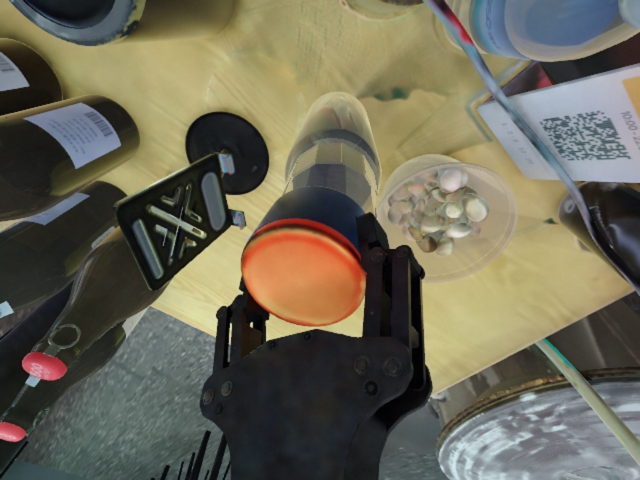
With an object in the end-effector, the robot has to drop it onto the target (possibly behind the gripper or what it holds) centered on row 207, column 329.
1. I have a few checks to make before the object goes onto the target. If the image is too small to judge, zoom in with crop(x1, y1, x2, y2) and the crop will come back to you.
crop(240, 130, 480, 370)
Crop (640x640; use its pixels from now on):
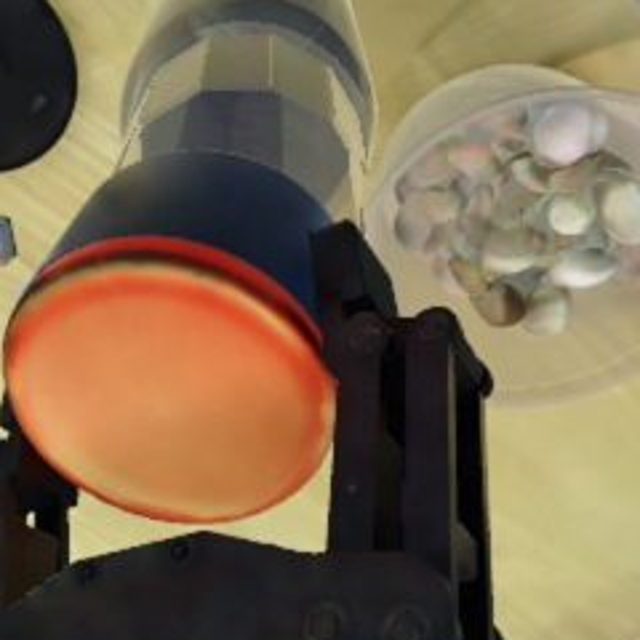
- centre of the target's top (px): (239, 206)
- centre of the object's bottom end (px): (209, 286)
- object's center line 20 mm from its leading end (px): (188, 337)
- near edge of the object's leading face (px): (224, 149)
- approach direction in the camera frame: [0.07, -0.56, 0.82]
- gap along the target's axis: 11.3 mm
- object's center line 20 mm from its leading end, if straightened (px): (202, 343)
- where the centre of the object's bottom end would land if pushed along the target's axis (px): (213, 258)
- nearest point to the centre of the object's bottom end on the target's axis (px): (237, 232)

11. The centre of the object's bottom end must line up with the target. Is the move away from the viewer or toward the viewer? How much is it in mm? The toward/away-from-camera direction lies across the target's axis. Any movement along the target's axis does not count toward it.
toward, 13.8 mm

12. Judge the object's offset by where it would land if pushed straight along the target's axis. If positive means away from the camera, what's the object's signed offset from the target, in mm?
+13.8 mm
